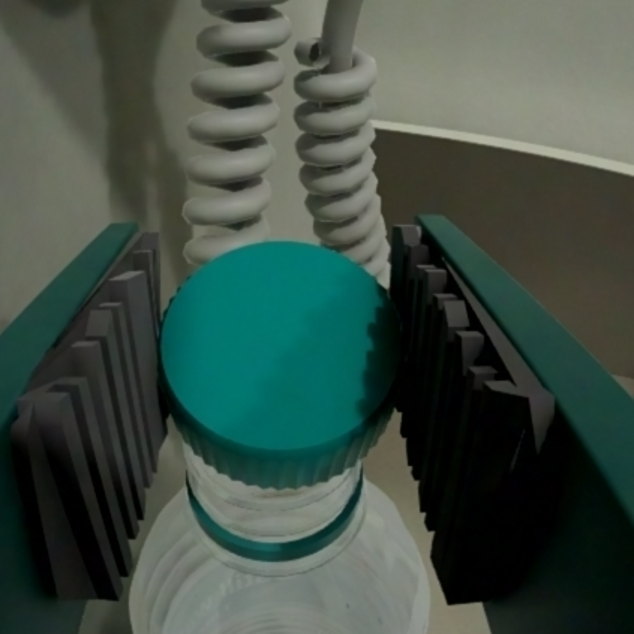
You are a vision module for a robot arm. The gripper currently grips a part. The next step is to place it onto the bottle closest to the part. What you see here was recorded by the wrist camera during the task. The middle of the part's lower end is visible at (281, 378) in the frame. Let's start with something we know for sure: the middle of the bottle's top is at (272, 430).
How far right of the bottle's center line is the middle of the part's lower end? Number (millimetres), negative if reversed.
2
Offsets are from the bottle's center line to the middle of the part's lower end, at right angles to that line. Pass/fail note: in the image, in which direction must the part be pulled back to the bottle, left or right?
Left
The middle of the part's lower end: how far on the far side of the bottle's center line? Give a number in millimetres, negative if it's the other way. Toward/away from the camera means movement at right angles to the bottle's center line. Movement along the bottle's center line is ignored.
0
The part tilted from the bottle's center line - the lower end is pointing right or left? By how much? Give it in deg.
0°
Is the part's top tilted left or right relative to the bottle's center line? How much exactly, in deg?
0°
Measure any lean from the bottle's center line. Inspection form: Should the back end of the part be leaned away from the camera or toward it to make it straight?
The back end should be leaned 17° away from the camera.
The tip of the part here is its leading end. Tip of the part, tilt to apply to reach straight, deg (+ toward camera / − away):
17°
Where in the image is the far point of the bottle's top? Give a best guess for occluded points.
(270, 365)
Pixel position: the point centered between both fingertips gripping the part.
(278, 301)
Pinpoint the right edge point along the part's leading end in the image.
(395, 373)
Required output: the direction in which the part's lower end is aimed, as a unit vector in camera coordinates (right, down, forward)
[0.05, 0.52, 0.85]
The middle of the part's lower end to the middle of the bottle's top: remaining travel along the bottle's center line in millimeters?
12 mm
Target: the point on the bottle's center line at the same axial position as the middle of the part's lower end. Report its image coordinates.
(269, 376)
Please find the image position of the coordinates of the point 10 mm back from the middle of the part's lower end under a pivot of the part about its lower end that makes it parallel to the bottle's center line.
(279, 324)
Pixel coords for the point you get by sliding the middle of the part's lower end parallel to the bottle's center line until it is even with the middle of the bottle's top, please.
(282, 432)
